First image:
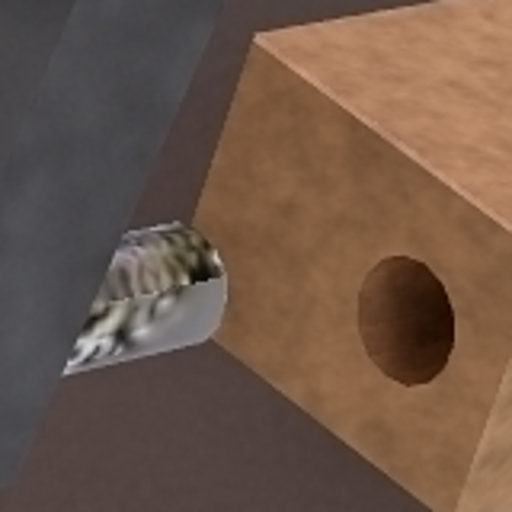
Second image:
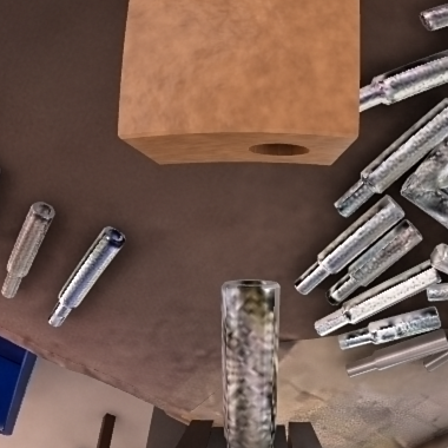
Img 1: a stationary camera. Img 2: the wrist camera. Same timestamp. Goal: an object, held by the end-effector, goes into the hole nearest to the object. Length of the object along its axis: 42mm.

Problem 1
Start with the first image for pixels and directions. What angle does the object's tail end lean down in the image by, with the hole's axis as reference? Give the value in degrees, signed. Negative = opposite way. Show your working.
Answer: Leading end at (186, 282)
10 mm back along its center line: (88, 305)
If it were straight, that would be at (88, 303)
The difference has a component of 2.0 px down in the image
At about 14.12 px/mm, that's 2.0 / 14.12 = 0.1 mm
Its tail end leans asin(0.1 / 10) = 1° that way, so its leading end points up in the image
Answer: 1
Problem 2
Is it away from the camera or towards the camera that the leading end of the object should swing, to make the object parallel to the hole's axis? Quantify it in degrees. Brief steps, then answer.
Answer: Leading end at (186, 282)
10 mm back along its center line: (88, 305)
If it were straight, that would be at (88, 303)
The difference has a component of 0.6 px away from the camera
At about 9.85 px/mm, that's 0.6 / 9.85 = 0.1 mm
Its tail end leans asin(0.1 / 10) = 1° that way, so its leading end points towards the camera
Answer: 1° away
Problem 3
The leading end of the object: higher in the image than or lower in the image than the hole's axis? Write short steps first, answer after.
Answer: Leading end at (186, 282), hole at (405, 320)
Gap along the axis ≈ 21.6 mm
Pushed straight in, it lands at (389, 240)
Its miss has a component of 82.1 px up in the image
Scale that way ≈ 13.57 px/mm
Offset = 82.1 / 13.57 = 6.1 mm
Answer: higher
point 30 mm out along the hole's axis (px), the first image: (120, 383)
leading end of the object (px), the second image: (250, 282)
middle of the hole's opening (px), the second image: (279, 149)
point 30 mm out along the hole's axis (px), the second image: (273, 330)
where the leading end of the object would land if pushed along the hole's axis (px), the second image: (254, 143)
